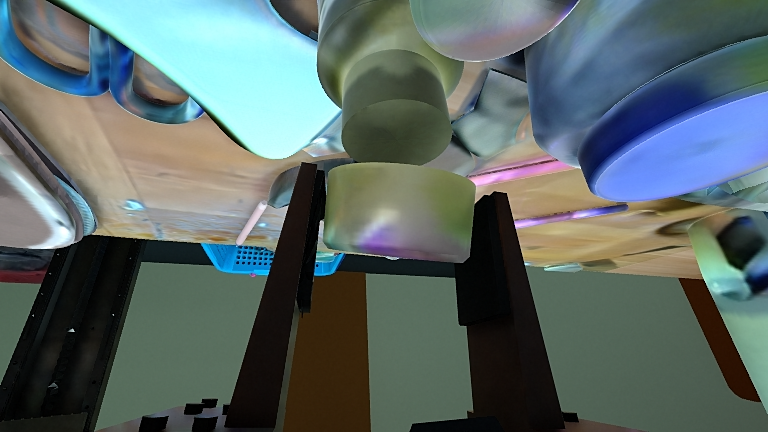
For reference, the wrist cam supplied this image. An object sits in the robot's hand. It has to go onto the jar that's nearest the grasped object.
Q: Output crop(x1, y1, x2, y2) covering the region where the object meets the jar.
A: crop(260, 0, 550, 290)
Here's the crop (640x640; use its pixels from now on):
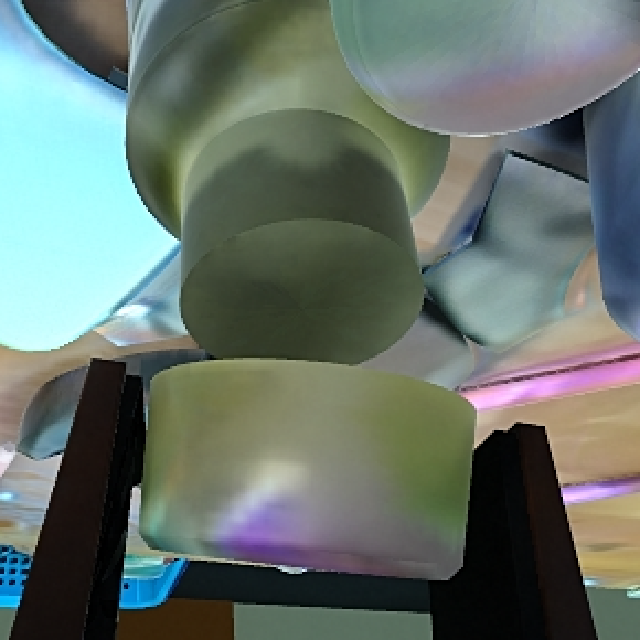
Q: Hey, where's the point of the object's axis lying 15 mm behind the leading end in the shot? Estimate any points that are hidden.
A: (300, 508)
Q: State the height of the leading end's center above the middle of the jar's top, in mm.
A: 17.7
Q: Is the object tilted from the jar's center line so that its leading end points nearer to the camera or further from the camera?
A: Nearer
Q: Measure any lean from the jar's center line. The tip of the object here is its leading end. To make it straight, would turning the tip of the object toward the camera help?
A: No
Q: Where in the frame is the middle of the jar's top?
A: (303, 310)
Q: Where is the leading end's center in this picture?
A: (311, 406)
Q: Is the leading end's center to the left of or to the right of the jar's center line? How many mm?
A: 0.2 mm left
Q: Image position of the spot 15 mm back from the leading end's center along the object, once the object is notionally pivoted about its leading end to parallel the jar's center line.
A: (319, 501)
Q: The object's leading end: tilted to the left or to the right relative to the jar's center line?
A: Right
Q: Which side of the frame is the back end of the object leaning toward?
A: Left
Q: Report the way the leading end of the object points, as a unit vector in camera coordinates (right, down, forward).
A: [0.10, -0.99, 0.10]
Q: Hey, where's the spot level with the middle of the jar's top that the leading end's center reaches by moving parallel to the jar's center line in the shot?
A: (302, 310)
